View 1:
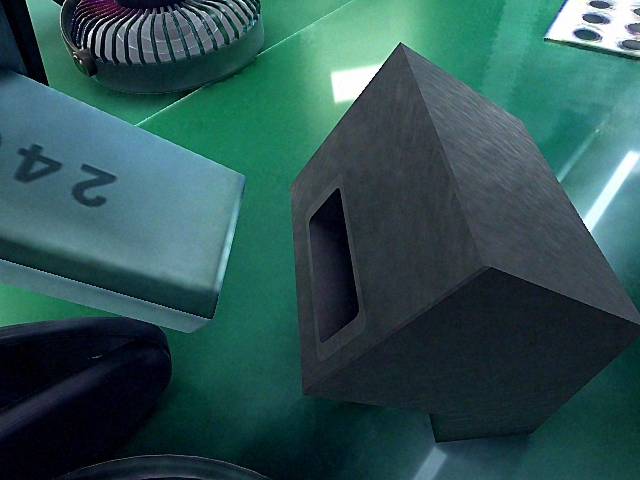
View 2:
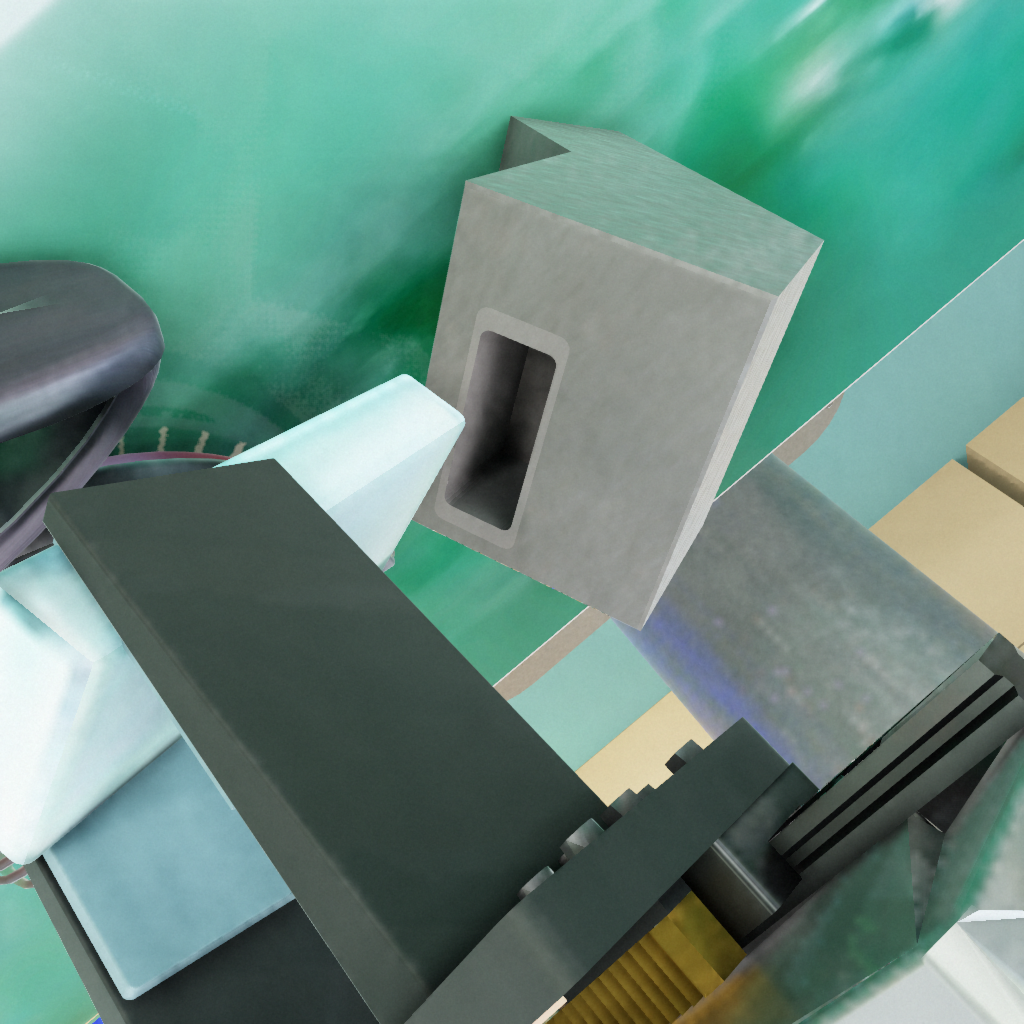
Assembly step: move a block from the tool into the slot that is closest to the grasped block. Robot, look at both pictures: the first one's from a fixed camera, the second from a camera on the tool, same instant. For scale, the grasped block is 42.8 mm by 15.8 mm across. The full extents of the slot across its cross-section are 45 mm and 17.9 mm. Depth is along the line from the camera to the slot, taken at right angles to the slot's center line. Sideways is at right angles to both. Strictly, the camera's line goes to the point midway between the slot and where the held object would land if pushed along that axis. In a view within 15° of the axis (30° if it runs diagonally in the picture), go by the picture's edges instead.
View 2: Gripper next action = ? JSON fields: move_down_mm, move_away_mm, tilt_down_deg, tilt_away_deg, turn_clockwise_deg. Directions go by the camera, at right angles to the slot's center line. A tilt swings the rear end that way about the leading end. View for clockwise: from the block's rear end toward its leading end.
{"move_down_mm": 6.3, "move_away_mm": -5.8, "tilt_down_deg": 1, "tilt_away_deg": 4, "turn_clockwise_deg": -14}

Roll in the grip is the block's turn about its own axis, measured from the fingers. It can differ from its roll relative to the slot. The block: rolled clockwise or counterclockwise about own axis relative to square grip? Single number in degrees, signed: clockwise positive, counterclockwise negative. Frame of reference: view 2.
1
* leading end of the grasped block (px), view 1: (222, 252)
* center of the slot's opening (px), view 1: (330, 259)
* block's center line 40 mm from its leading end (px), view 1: (59, 193)
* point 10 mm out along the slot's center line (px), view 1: (300, 250)
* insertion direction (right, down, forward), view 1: [0.84, 0.29, 0.46]
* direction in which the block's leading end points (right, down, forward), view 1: [0.83, 0.35, 0.43]
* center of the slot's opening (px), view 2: (496, 435)
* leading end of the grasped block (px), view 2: (393, 476)
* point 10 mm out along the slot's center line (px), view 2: (475, 452)
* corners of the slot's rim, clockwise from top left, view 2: (482, 327), (558, 358), (509, 533), (442, 501)
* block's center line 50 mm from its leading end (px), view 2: (228, 587)
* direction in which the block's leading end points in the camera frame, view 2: [0.39, -0.37, 0.84]
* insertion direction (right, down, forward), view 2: [0.42, -0.42, 0.80]
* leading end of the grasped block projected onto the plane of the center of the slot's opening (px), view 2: (462, 426)
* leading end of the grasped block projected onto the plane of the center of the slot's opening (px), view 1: (315, 279)
